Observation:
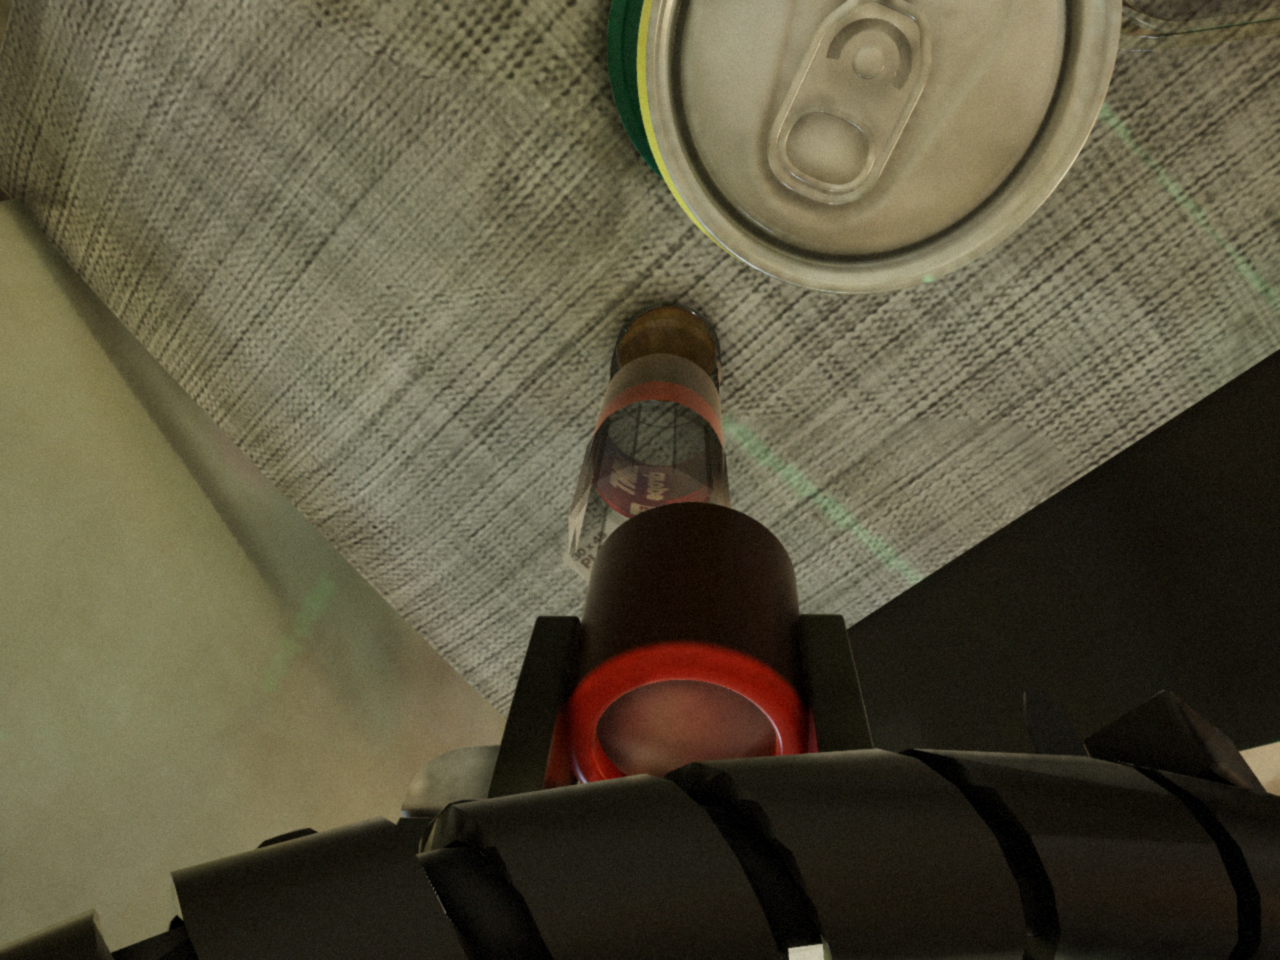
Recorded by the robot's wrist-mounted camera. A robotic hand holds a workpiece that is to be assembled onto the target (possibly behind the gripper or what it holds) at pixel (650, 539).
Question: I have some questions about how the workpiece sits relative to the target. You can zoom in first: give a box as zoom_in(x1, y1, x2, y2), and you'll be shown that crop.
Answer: zoom_in(430, 350, 880, 800)
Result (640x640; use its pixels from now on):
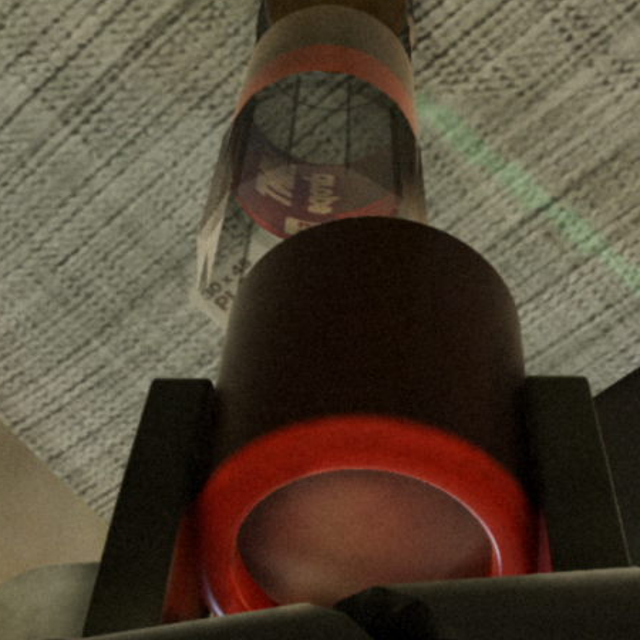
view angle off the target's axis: 31°
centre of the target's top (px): (313, 269)
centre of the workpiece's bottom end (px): (373, 341)
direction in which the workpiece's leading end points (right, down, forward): [0.06, -0.50, 0.87]

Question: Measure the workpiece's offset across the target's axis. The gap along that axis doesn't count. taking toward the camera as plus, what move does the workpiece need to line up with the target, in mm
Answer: +3.5 mm

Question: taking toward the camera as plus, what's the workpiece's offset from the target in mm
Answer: -3.5 mm

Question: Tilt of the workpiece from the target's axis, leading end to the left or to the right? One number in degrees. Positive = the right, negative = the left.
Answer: 1
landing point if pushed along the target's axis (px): (372, 293)

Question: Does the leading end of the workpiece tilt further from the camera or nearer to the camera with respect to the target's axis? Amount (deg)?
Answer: nearer, 4°
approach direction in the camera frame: [0.05, -0.44, 0.89]
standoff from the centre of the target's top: 11.9 mm
